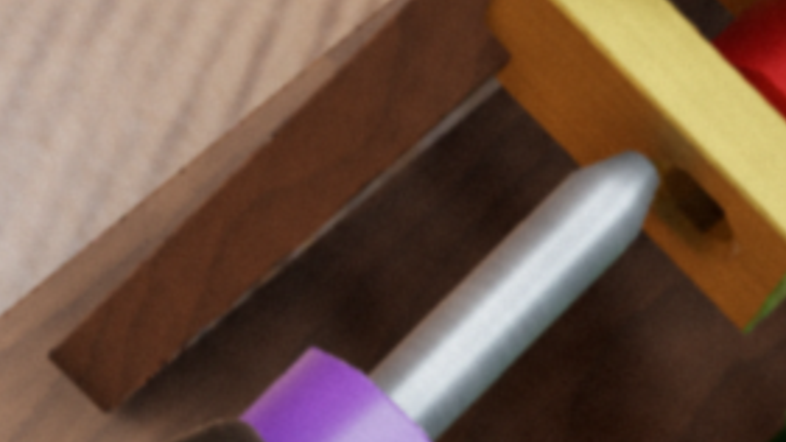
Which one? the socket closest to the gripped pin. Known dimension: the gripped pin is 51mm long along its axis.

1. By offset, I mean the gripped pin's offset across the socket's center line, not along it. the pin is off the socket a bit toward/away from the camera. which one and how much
toward, 2.8 mm
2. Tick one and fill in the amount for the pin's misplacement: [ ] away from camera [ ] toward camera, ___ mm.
Toward camera, 2.8 mm
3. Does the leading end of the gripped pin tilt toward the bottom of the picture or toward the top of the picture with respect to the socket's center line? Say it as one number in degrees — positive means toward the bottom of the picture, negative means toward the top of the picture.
-4
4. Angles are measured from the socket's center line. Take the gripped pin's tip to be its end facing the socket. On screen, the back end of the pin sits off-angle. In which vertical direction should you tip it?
Up
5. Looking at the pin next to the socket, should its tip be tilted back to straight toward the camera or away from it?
Its tip should be tilted back away from the camera.
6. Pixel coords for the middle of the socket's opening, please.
(690, 212)
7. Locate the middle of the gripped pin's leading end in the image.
(645, 164)
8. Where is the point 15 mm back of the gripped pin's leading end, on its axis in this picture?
(490, 318)
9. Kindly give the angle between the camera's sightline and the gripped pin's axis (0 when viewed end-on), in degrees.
70 degrees
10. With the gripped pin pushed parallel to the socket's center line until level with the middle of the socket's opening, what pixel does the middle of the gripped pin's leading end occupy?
(659, 151)
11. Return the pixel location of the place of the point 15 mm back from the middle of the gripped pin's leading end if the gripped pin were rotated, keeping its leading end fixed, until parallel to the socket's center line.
(484, 305)
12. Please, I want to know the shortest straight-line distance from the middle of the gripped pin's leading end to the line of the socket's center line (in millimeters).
5.2 mm
